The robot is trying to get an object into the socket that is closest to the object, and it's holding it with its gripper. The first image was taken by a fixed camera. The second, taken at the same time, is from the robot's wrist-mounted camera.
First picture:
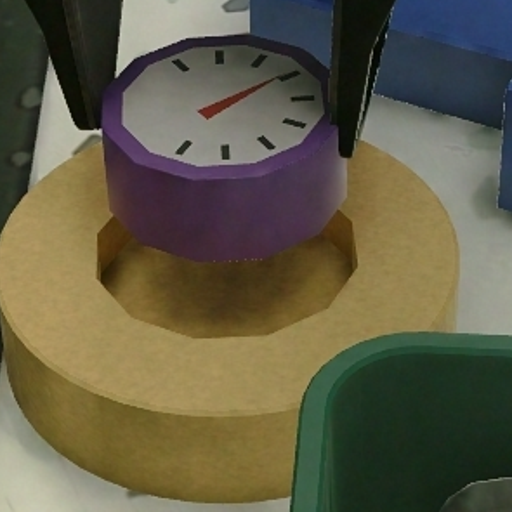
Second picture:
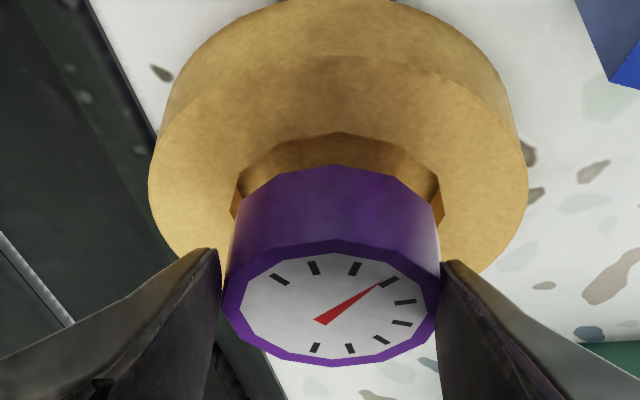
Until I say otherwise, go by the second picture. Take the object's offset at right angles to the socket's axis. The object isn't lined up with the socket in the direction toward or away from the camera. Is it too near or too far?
Too near
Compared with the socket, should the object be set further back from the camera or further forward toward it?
Further back
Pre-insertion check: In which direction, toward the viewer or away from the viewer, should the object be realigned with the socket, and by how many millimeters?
Away from the viewer, 5 mm
